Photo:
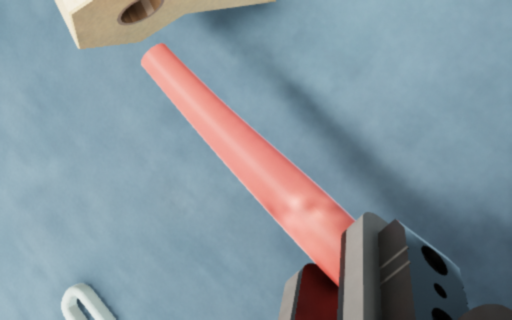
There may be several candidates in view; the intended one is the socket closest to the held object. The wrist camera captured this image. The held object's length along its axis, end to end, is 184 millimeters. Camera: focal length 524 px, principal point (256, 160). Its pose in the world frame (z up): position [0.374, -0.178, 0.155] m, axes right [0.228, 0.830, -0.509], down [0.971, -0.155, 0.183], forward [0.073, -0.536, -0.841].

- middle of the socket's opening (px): (140, 10)
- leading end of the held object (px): (153, 54)
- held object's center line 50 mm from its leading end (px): (288, 201)
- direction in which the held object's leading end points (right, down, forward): [-0.67, -0.72, 0.17]
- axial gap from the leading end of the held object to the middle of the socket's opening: 10.4 mm
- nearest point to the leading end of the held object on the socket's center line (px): (159, 47)
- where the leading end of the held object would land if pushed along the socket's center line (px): (135, 18)
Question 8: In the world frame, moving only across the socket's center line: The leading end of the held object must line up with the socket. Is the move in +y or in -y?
+y
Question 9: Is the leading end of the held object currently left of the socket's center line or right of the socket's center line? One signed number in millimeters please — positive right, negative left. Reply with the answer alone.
-2.2
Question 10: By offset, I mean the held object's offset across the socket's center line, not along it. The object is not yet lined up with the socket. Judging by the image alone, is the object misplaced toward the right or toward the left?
Toward the left
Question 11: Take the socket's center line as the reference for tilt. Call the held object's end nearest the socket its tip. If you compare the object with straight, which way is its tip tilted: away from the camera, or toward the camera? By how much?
Away from the camera, 7 degrees
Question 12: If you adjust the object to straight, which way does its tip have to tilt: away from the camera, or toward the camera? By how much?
Toward the camera, 7 degrees
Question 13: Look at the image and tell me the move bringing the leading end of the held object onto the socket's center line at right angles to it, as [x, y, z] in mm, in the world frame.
[-1.0, 3.6, 1.3]
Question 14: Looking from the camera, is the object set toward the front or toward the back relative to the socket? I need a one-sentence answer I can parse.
It is set toward the back.
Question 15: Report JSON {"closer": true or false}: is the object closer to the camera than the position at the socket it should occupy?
{"closer": false}
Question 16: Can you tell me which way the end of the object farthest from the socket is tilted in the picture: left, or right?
Right
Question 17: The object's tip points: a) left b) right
a
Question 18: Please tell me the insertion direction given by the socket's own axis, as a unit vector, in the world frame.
[-0.96, -0.28, 0.00]
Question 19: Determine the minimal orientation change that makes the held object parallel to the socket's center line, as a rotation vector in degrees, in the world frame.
[1, -4, -16]
